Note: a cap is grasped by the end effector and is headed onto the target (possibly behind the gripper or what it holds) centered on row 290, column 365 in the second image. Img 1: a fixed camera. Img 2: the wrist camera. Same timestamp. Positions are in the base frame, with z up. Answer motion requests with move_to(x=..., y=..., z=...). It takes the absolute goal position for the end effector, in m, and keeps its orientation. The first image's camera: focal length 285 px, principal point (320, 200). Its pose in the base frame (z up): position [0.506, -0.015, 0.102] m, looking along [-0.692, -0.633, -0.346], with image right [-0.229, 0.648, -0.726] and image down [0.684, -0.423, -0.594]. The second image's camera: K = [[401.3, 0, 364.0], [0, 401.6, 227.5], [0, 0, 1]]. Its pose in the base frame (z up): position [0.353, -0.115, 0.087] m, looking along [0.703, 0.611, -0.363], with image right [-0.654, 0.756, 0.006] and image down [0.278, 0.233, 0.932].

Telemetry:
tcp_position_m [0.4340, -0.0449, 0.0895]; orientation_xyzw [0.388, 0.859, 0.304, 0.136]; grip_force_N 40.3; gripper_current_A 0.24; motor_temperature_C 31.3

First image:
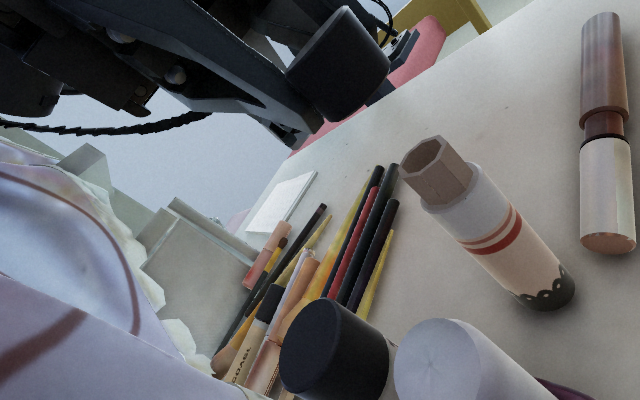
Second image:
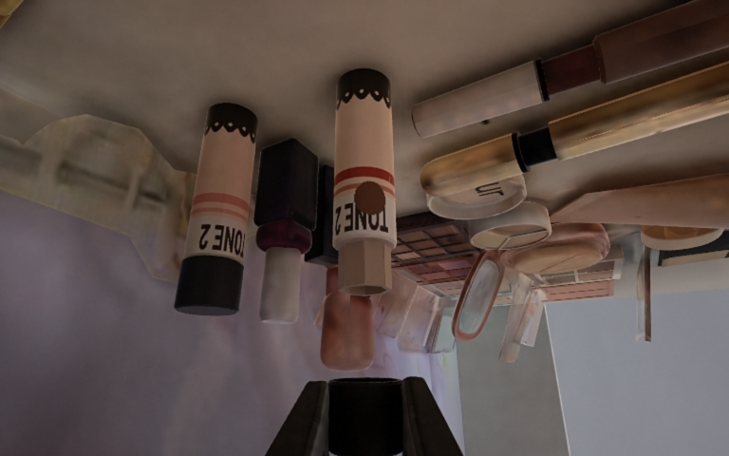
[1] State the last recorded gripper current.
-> 0.24 A

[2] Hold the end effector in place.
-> move_to(x=0.4340, y=-0.0449, z=0.0895)
